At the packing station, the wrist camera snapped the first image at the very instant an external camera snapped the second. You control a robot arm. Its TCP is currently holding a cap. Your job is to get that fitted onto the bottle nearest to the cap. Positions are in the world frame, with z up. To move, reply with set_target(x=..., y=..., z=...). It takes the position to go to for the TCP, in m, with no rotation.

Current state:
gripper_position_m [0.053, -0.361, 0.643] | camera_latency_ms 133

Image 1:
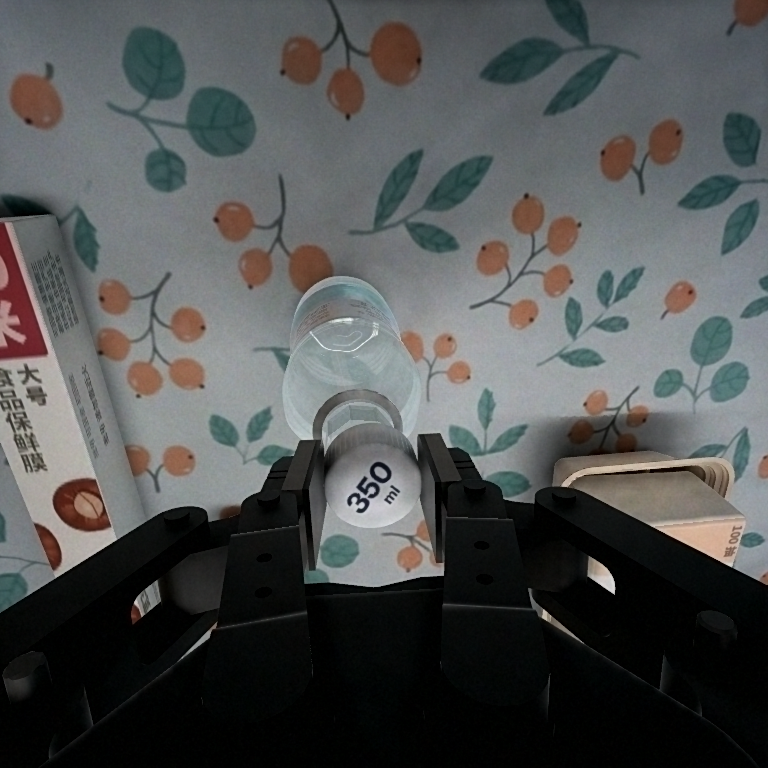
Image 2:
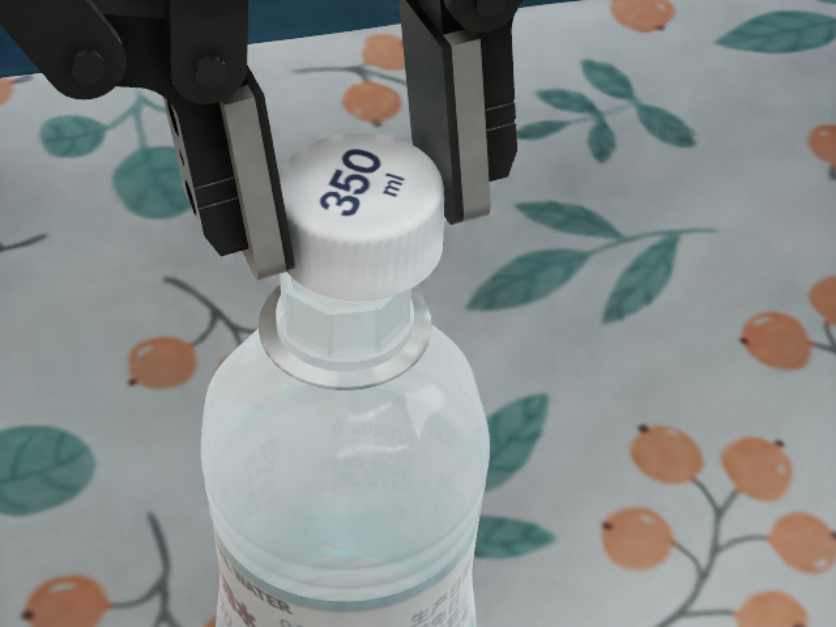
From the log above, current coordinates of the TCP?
[0.053, -0.361, 0.643]
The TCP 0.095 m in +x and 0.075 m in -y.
set_target(x=0.148, y=-0.436, z=0.643)
